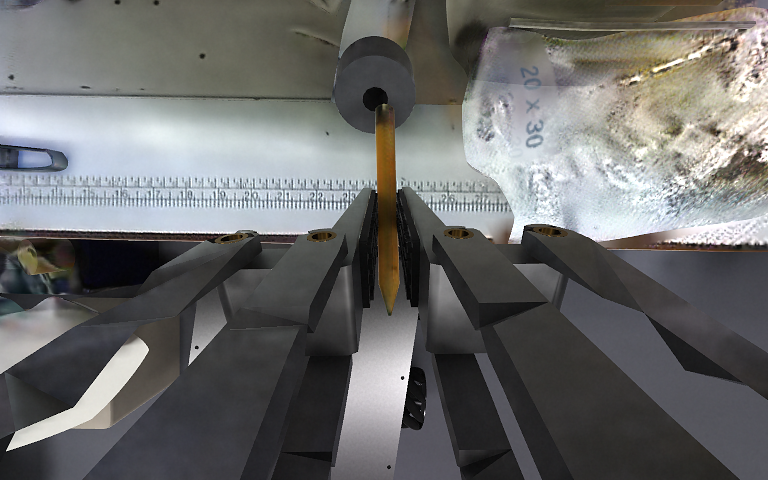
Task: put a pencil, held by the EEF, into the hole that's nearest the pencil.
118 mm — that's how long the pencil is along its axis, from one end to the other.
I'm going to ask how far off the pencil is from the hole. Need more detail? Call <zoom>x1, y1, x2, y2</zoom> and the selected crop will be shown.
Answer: <zoom>340, 70, 440, 170</zoom>
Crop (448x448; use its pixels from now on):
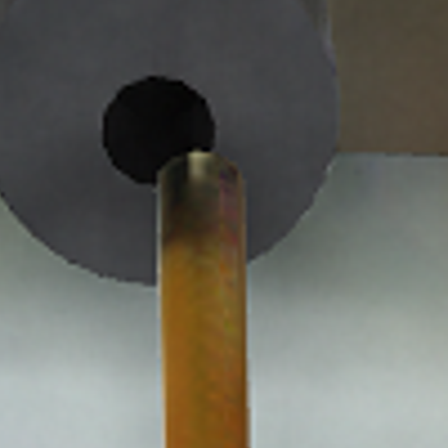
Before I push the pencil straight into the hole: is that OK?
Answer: Not yet. Swing the pencil's tail end 16° toward the camera, pivoting on its leading end. Move the pencil 5.4 mm left. Then guide it straight in.
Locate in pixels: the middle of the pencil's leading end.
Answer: (199, 176)
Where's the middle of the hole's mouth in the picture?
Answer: (158, 134)
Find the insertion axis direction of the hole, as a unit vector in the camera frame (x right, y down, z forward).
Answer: [-0.02, -0.87, 0.49]
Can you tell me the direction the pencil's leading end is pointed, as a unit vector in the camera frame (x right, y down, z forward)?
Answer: [-0.02, -0.97, 0.23]
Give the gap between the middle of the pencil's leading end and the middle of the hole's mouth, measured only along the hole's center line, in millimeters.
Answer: 8.7 mm
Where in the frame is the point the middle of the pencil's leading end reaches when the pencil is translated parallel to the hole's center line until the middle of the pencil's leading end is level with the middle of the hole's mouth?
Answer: (198, 137)
